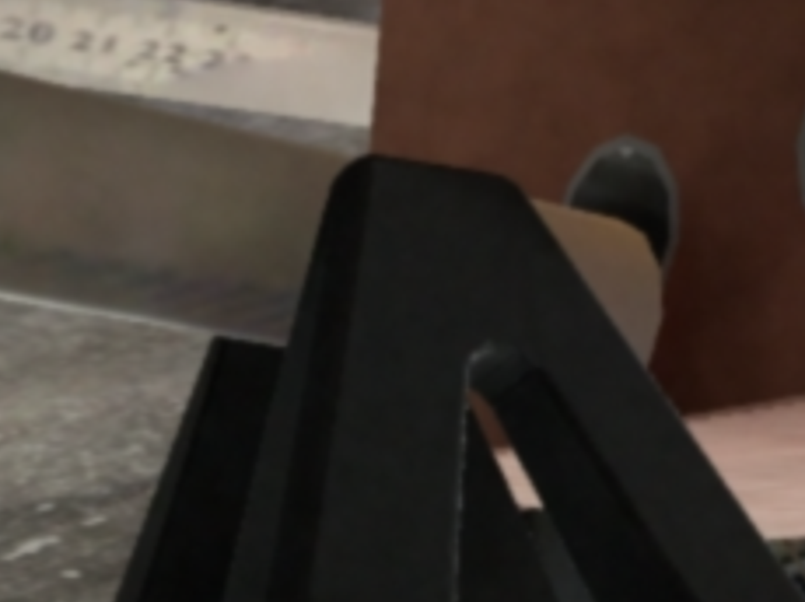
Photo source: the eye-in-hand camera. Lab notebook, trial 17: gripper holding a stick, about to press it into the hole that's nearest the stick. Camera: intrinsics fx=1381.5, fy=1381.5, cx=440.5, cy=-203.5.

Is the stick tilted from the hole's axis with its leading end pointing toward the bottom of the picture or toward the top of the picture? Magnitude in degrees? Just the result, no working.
0.9° up
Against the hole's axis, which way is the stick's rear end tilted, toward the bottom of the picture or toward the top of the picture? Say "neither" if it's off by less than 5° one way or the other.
neither
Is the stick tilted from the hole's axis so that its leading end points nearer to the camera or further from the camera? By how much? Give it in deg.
0.7° nearer
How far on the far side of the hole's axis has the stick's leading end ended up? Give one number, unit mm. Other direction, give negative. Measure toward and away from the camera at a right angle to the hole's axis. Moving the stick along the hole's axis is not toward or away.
-4.6
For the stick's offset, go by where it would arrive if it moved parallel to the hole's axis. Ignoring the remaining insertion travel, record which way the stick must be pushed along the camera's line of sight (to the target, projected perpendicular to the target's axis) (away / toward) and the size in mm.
Away, 4.6 mm
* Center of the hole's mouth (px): (613, 234)
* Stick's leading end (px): (607, 308)
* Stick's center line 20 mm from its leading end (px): (394, 265)
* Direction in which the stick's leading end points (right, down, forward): [0.85, 0.32, 0.43]
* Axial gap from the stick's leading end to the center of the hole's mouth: 2.8 mm
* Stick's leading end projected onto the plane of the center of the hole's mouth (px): (633, 314)
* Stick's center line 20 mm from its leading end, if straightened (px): (396, 261)
